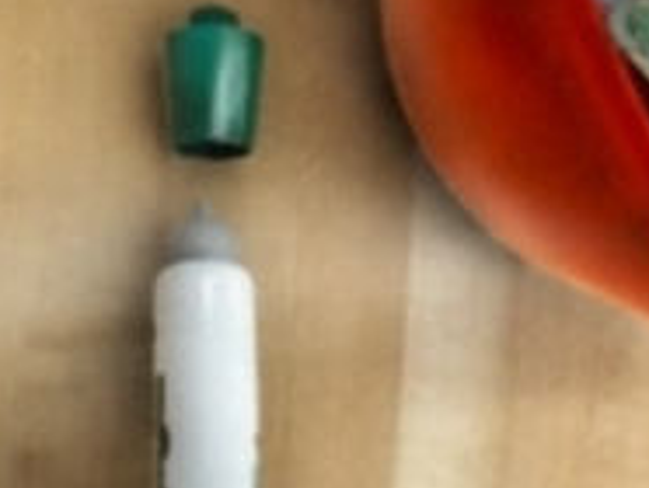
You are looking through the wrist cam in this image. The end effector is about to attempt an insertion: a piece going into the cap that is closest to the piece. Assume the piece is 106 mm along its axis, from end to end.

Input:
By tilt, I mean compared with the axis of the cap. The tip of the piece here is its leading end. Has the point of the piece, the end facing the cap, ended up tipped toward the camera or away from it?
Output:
Away from it
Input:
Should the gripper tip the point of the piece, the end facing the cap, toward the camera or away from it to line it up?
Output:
Toward the camera
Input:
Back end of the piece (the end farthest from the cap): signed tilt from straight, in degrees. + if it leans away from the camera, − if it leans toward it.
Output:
-14°
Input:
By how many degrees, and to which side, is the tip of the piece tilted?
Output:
3° to the left
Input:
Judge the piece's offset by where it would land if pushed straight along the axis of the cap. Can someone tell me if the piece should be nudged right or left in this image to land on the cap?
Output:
It should be nudged right.
